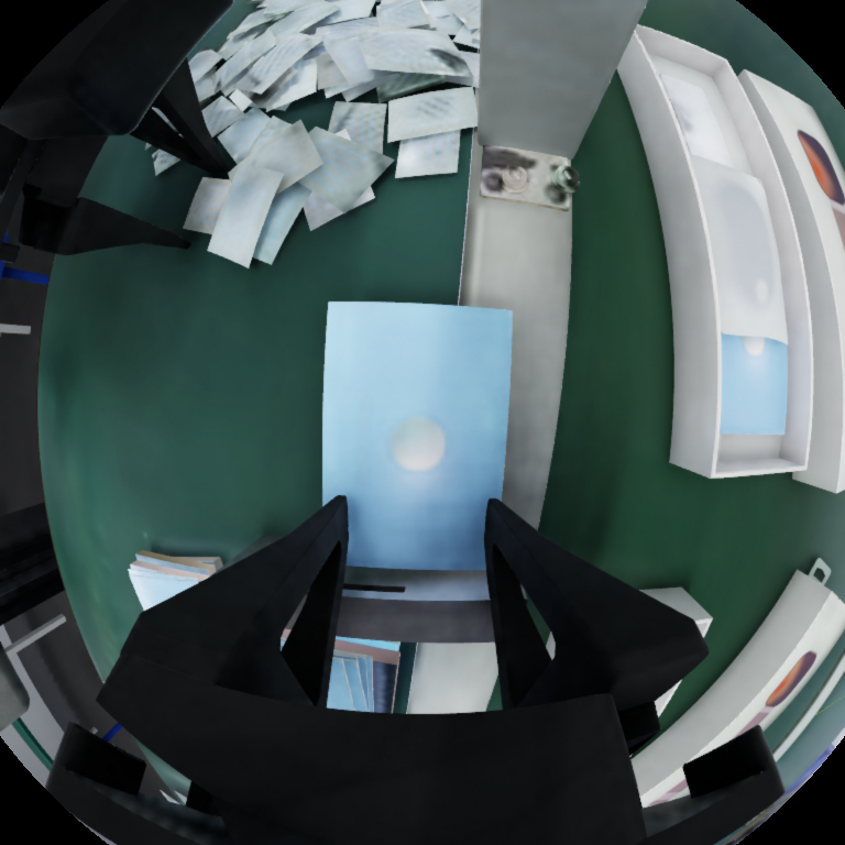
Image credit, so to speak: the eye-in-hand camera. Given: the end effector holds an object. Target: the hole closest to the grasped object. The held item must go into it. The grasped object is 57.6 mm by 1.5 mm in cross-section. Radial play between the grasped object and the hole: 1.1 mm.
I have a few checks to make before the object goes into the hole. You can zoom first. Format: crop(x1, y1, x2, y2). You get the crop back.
crop(140, 210, 630, 700)
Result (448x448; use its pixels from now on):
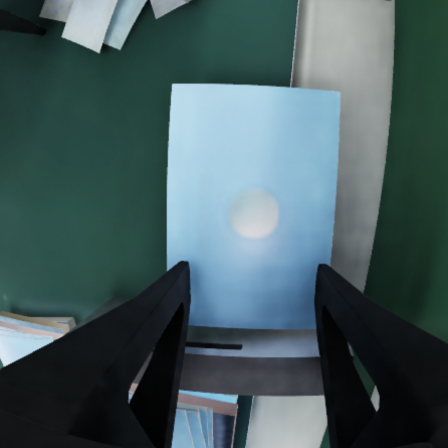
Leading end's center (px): (246, 328)
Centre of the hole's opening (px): (163, 342)
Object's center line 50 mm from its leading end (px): (251, 193)
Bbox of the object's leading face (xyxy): [169, 322, 322, 329]
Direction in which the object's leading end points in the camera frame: [-0.05, 0.99, 0.10]
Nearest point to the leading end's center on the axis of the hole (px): (161, 333)
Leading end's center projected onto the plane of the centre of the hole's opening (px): (246, 337)
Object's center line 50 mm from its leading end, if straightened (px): (239, 192)
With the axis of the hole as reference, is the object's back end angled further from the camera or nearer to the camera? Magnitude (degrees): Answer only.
Nearer, 1°
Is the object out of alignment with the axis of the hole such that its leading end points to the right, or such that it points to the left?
Left
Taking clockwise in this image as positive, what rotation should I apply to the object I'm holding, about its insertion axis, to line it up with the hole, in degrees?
+7°
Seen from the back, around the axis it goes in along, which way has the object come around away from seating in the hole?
Counterclockwise
